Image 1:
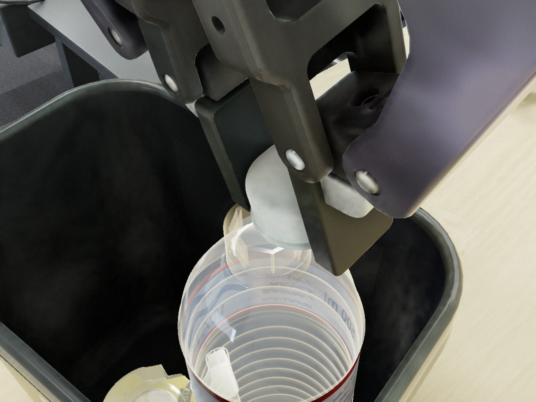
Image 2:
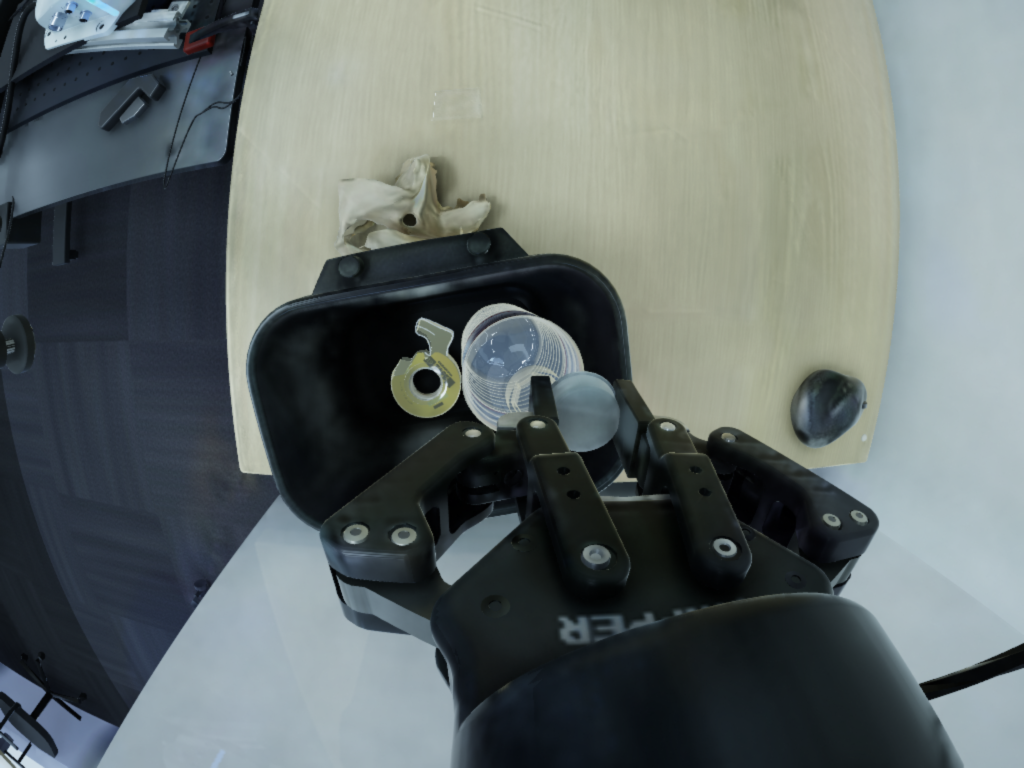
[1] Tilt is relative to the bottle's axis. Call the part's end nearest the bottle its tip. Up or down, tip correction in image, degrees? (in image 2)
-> Down 10°
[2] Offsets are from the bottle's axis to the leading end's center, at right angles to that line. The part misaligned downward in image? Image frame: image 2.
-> No
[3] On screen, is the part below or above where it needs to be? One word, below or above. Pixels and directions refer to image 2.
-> above
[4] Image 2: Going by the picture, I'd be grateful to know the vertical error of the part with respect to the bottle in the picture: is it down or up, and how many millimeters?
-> Up, 2.3 mm
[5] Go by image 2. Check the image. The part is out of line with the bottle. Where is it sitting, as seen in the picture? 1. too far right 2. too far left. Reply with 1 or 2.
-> 1
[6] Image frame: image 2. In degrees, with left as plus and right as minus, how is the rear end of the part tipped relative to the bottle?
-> +6°
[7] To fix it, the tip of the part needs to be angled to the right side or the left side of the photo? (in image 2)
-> It needs to be angled to the left side.
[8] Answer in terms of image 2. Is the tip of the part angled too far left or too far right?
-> Too far right
